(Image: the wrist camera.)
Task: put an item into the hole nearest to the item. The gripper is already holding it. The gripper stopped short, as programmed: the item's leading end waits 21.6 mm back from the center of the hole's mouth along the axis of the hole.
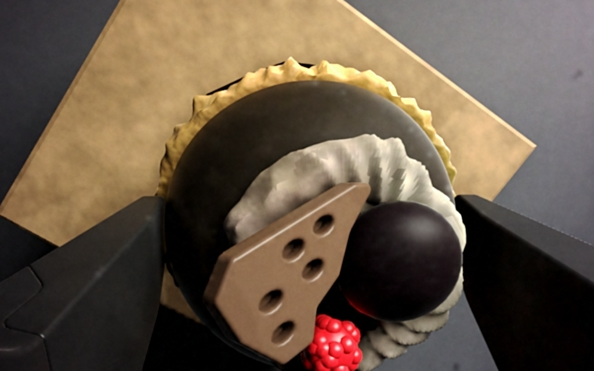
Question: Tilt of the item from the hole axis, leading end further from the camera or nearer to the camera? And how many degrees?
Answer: 4.2 degrees nearer
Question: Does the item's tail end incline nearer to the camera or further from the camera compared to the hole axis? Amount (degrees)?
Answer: 4.2 degrees further
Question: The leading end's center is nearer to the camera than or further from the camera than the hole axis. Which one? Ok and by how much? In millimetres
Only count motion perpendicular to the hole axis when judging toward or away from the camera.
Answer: 4 mm nearer
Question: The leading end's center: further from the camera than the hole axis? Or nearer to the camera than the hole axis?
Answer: Nearer
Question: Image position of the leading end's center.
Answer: (303, 205)
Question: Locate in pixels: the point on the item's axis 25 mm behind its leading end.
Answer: (318, 261)
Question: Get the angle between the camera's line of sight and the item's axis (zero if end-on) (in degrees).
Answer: 24.3
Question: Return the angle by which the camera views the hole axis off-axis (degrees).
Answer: 18.7
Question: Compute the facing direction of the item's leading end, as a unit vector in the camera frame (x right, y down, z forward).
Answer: [-0.09, -0.37, 0.93]
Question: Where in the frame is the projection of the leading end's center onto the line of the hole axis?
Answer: (305, 223)
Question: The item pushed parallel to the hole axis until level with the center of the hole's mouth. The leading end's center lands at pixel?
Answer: (296, 177)
